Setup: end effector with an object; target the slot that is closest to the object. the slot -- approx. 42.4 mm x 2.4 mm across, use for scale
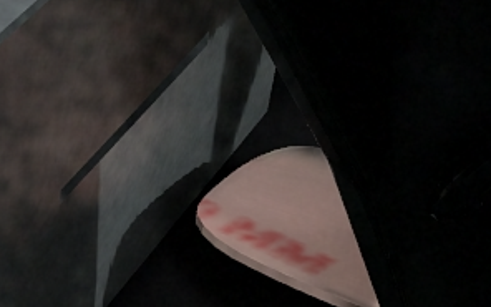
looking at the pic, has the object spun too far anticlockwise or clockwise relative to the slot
clockwise
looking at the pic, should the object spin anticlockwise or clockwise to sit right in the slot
anticlockwise
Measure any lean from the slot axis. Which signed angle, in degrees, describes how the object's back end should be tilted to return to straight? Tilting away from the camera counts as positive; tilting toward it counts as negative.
+4°
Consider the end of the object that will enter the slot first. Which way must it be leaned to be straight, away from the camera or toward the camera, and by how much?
Toward the camera, 4°
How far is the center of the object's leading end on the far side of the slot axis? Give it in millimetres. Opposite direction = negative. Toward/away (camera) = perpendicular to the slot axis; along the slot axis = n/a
23
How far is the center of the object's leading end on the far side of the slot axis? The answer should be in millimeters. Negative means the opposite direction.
23
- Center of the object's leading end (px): [226, 180]
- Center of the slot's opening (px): [139, 112]
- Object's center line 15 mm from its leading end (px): [322, 214]
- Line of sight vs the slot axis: 71 degrees
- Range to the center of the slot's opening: 17.6 cm
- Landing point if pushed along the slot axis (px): [172, 160]
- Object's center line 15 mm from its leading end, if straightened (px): [322, 216]
